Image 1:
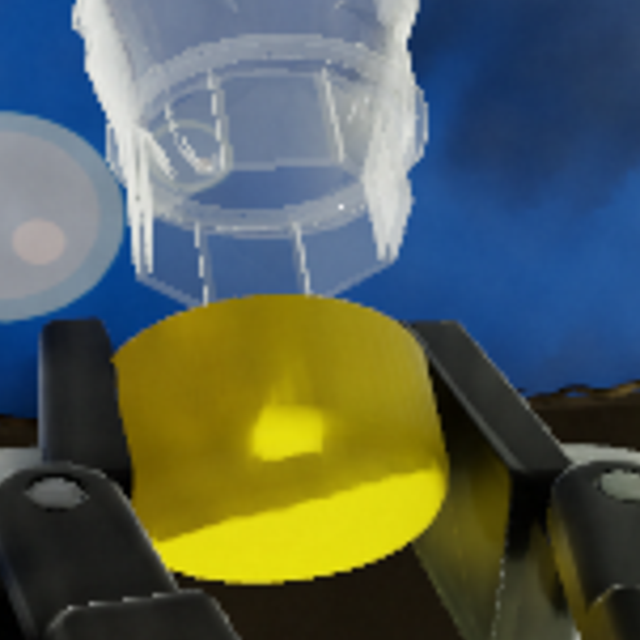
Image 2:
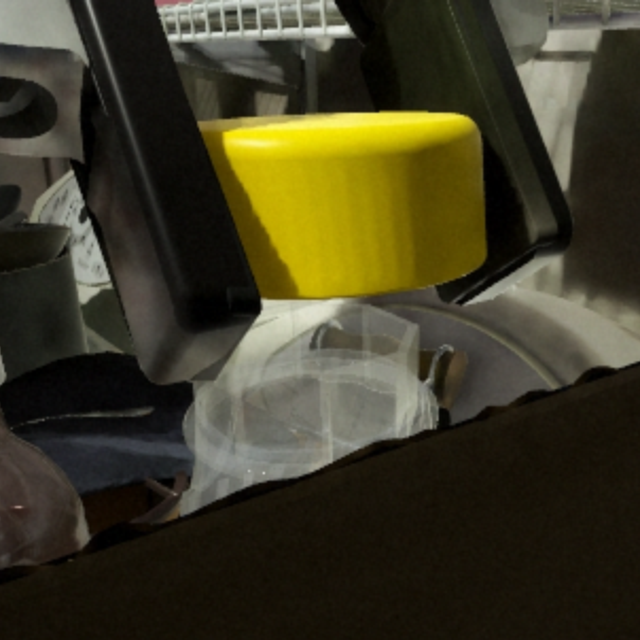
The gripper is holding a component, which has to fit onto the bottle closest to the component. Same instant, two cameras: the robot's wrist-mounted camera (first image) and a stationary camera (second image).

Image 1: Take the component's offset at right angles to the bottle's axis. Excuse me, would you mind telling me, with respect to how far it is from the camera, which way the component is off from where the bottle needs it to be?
Too far from the camera
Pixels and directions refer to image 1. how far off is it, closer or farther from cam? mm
farther, 9.3 mm
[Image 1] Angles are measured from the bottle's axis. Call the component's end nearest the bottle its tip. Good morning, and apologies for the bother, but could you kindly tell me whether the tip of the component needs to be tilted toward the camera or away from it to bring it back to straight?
Toward
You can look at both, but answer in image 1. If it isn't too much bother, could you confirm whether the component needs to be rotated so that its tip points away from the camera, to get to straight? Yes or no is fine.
No
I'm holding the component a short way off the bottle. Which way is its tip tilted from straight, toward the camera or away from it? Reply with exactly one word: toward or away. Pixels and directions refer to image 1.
away
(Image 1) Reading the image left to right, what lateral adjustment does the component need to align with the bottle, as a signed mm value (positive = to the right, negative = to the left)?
+3.5 mm
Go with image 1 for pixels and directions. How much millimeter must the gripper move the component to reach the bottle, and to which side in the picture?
3.5 mm to the right
